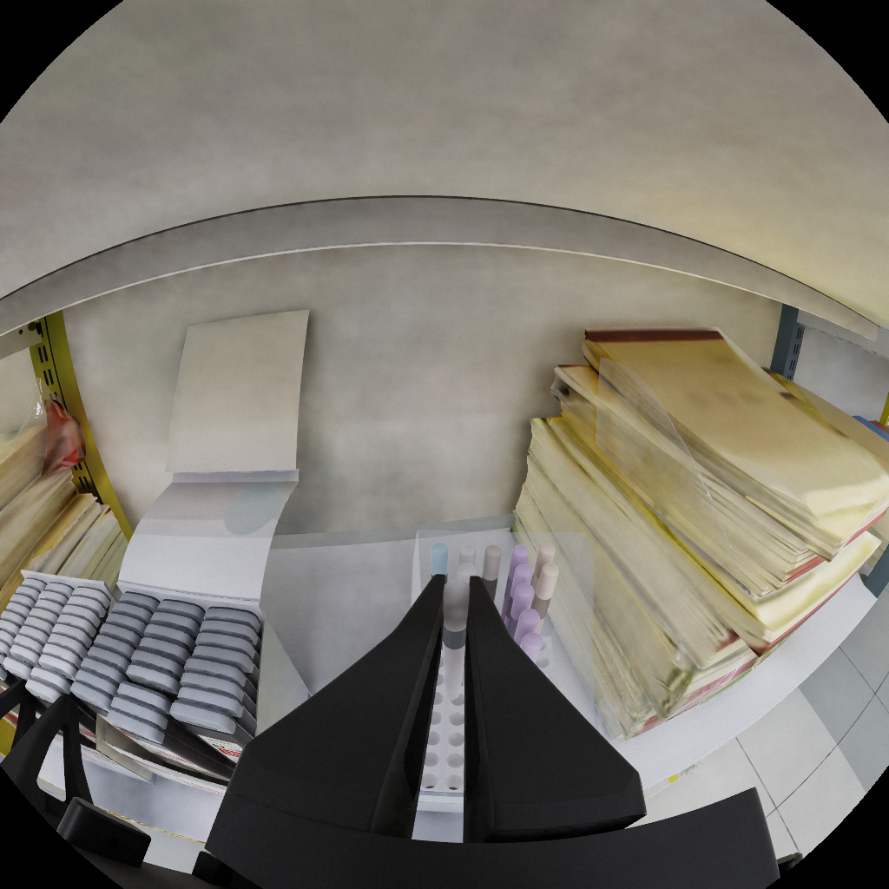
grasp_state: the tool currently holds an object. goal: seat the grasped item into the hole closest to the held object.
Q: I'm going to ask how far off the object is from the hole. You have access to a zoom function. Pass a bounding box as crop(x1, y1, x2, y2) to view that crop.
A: crop(390, 630, 490, 730)
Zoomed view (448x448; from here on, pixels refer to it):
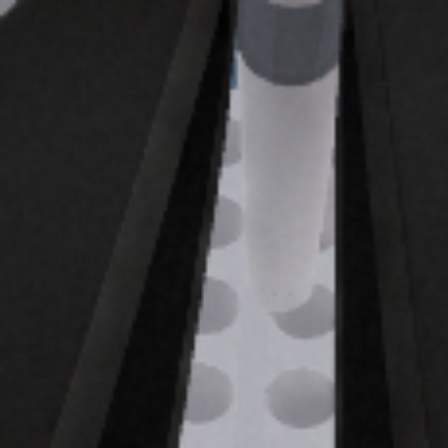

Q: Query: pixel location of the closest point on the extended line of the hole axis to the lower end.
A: [309, 266]

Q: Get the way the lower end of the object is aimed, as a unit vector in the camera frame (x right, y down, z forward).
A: [0.01, 0.76, 0.65]

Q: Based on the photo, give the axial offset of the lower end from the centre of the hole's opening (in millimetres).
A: 14.4

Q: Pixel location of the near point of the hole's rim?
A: [304, 339]

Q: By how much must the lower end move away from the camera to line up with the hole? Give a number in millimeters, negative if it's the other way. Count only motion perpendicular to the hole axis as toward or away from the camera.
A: +2.8

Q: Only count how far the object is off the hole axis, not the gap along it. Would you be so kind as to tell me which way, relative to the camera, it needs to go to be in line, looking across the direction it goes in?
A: Away from the camera

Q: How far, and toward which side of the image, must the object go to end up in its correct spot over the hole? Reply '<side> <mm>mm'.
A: right 3.6mm

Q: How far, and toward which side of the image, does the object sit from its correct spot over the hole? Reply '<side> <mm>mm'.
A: left 3.6mm

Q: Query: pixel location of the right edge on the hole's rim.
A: [342, 310]

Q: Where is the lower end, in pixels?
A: [280, 283]

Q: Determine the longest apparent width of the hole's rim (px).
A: 71

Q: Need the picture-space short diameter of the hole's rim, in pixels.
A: 60

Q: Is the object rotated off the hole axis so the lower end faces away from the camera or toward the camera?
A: away

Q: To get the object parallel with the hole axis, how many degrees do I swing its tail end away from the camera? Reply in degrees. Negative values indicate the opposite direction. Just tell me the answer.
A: +12.6

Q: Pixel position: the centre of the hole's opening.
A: [306, 308]

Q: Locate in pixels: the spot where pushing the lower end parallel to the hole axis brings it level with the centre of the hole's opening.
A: [278, 324]

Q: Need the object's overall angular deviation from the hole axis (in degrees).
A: 12.6
